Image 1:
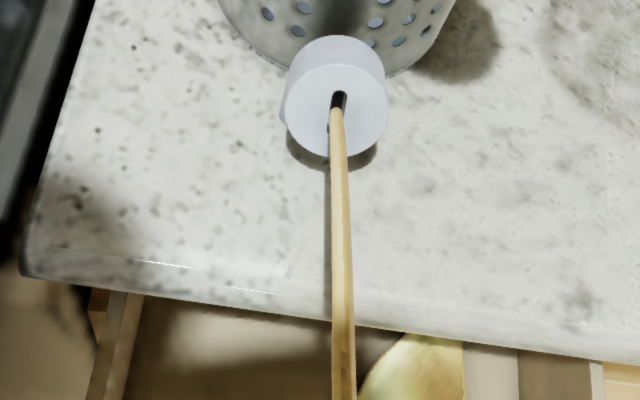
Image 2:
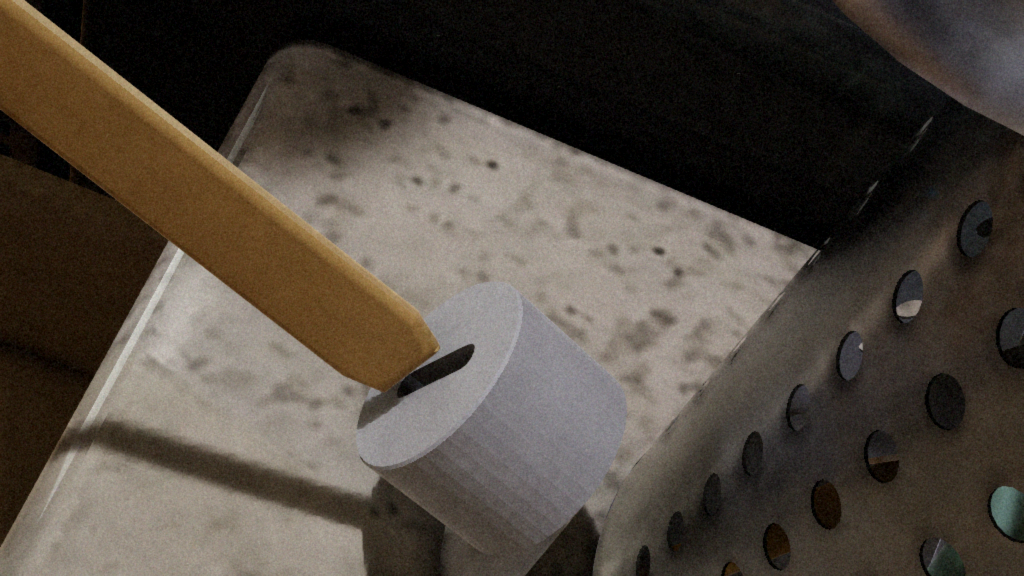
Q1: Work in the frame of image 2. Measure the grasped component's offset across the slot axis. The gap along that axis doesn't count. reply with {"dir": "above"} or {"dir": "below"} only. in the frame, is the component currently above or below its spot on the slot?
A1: {"dir": "below"}
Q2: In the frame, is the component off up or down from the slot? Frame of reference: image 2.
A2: down
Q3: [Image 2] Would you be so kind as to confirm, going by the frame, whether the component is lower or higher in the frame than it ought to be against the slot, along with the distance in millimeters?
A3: Lower, 2.3 mm
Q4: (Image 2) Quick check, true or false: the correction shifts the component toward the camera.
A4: True
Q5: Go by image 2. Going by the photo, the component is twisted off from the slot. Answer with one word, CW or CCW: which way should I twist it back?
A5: CW
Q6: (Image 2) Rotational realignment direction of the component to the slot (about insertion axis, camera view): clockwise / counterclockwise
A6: clockwise
